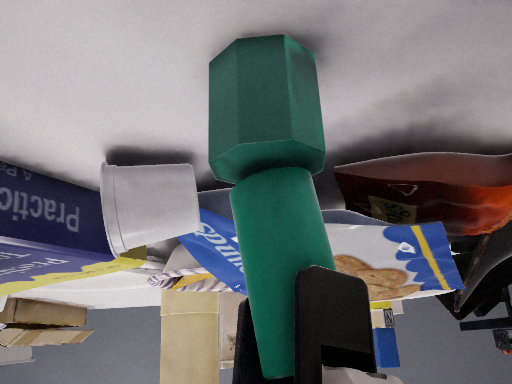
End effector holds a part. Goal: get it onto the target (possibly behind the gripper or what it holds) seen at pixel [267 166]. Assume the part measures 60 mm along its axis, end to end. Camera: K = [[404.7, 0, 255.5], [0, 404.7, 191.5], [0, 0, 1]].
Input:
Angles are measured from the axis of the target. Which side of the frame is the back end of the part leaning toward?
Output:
Right

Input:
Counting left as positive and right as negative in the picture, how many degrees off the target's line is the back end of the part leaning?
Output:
-11°

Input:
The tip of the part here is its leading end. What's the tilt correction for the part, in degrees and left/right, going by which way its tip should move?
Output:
11° right

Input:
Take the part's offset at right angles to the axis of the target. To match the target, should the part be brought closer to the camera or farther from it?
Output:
Closer

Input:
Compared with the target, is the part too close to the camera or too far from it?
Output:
Too far

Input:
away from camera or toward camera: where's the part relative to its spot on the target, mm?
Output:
away from camera, 7.9 mm
